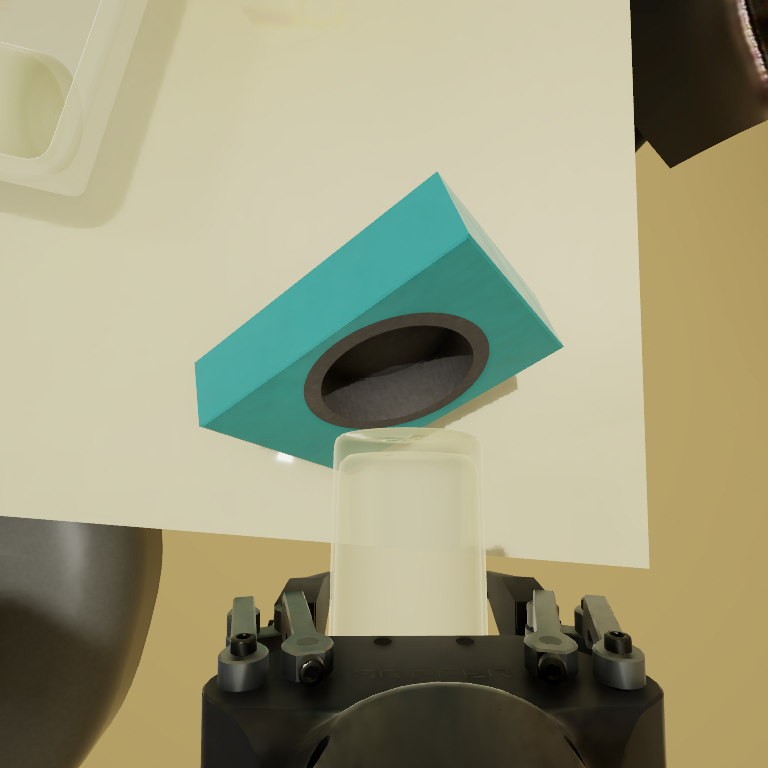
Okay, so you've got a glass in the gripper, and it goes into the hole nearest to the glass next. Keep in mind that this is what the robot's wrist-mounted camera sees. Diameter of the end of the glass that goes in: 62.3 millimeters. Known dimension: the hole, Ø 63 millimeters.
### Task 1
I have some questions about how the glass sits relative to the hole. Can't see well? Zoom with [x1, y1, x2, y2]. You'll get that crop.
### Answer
[240, 300, 670, 730]
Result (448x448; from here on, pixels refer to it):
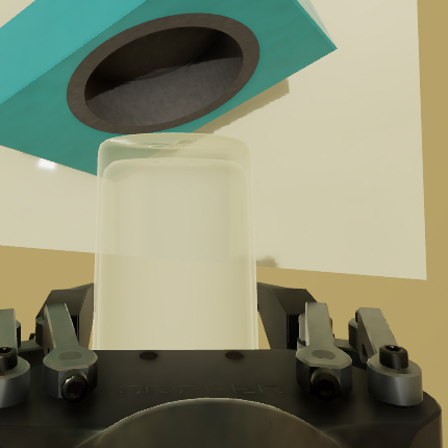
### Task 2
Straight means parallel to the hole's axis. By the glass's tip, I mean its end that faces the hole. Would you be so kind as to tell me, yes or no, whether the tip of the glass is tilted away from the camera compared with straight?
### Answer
No
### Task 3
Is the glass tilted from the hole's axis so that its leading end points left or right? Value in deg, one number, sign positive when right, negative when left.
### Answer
18
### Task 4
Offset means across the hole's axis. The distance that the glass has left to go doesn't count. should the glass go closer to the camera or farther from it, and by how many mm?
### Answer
closer to the camera, 24.6 mm
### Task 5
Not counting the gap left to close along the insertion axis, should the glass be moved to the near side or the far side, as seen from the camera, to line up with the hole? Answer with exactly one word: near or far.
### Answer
near
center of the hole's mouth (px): x=165, y=81
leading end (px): x=174, y=141
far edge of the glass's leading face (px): x=184, y=149
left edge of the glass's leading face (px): x=102, y=141
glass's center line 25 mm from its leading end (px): x=174, y=203
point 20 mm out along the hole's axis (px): x=179, y=125
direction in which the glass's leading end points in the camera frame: [0.01, -0.98, 0.22]
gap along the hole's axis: 13.4 mm
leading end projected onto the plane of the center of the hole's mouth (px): x=166, y=114
